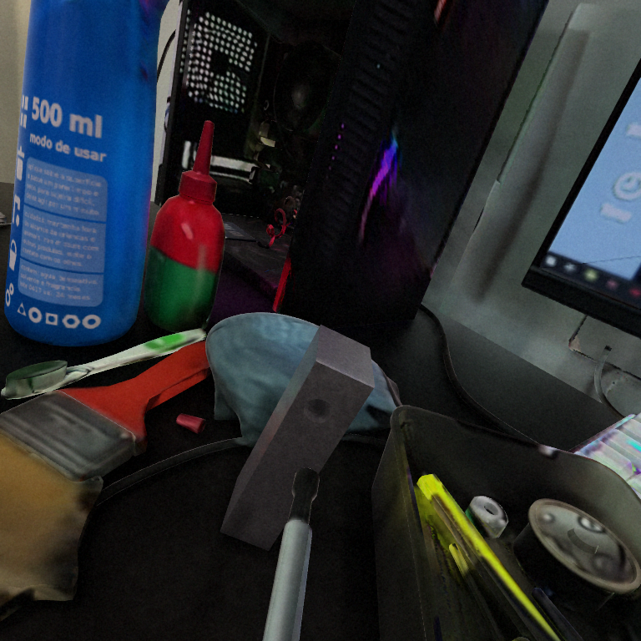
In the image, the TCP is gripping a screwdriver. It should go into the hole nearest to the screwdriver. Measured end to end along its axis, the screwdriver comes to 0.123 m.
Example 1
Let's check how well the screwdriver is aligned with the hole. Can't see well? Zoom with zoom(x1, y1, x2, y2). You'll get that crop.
zoom(180, 380, 410, 610)
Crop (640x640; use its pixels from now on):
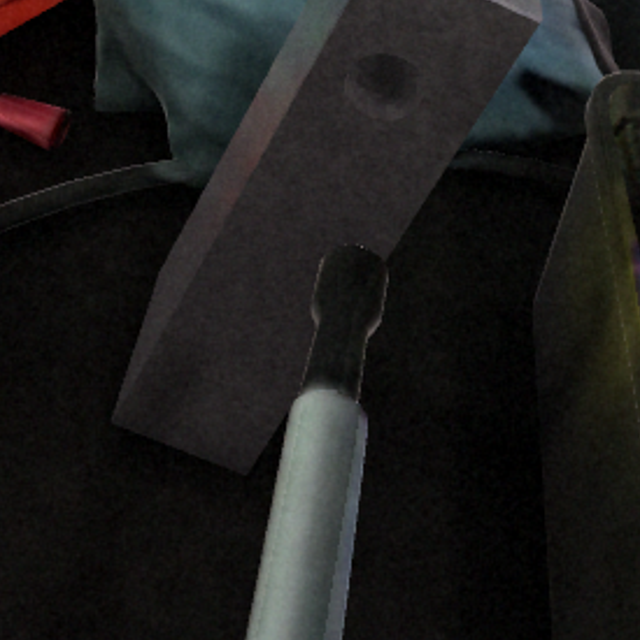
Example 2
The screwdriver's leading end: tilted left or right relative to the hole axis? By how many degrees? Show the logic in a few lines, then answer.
Leading end at [354, 265]
20 mm back along its center line: [319, 489]
If it were straight, that would be at [331, 474]
The difference has a component of 10.8 px left
At about 14.21 px/mm, that's 10.8 / 14.21 = 0.8 mm
Its tail end leans asin(0.8 / 20) = 2° that way, so its leading end points right
Final answer: Right, 2 degrees
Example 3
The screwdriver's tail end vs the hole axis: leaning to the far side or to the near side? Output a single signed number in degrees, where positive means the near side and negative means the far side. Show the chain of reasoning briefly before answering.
Leading end at [354, 265]
20 mm back along its center line: [319, 489]
If it were straight, that would be at [331, 474]
The difference has a component of 17.2 px to the far side
At about 9.94 px/mm, that's 17.2 / 9.94 = 1.7 mm
Its tail end leans asin(1.7 / 20) = 5° that way, so its leading end points to the near side
Final answer: -5
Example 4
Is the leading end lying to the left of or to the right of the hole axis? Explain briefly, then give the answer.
Leading end at [354, 265], hole at [384, 87]
Gap along the axis ≈ 26.4 mm
Pushed straight in, it lands at [374, 86]
Its miss has a component of 9.8 px left
Scale that way ≈ 9.26 px/mm
Offset = 9.8 / 9.26 = 1.1 mm
Final answer: Left
